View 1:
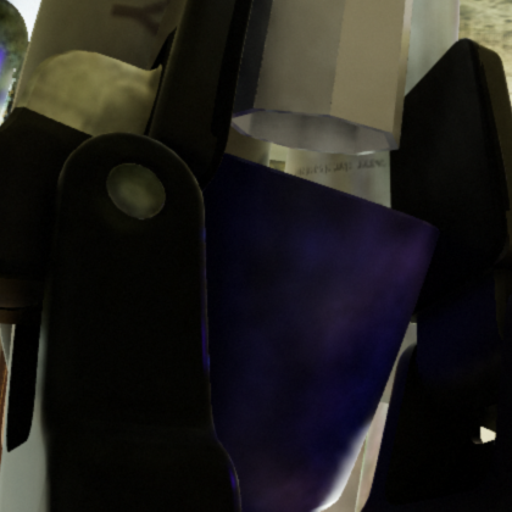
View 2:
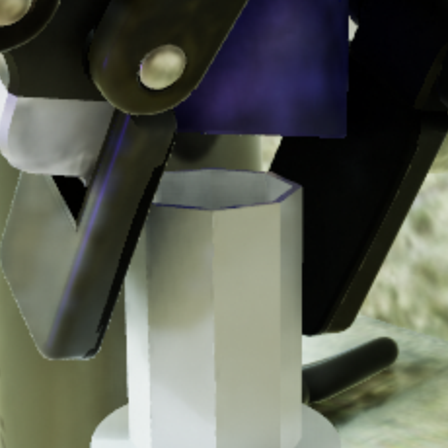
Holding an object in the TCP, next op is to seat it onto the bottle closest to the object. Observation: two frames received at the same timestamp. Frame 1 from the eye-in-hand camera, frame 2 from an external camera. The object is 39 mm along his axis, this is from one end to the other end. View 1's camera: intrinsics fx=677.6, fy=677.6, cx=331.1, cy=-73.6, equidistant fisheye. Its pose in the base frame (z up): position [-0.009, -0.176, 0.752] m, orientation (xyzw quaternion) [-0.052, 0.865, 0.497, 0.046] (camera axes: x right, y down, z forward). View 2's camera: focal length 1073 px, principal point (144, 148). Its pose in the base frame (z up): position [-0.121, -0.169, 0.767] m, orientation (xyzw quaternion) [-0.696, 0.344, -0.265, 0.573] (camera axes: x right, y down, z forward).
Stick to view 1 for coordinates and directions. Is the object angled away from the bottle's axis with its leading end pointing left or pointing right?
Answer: Right
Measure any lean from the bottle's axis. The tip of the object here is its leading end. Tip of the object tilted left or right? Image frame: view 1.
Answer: Right
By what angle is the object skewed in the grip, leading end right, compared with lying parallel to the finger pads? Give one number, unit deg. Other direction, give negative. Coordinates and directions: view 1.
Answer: 0.8
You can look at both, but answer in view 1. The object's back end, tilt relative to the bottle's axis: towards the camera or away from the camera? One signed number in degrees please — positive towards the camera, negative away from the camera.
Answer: -4.4
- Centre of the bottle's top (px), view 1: (310, 134)
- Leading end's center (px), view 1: (306, 189)
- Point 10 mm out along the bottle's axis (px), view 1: (299, 209)
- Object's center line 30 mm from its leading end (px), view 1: (229, 403)
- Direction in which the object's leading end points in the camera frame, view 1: [0.31, -0.85, 0.42]
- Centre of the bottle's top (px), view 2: (211, 187)
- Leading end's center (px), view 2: (210, 133)
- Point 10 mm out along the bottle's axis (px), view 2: (210, 113)
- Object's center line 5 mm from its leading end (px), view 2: (211, 95)
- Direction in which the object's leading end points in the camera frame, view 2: [-0.03, 1.00, 0.01]
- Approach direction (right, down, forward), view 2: [0.03, 0.98, 0.20]
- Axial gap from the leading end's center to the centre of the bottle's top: 7 mm
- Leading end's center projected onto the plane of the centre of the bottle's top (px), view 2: (211, 188)
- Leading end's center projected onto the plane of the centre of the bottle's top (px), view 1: (314, 134)
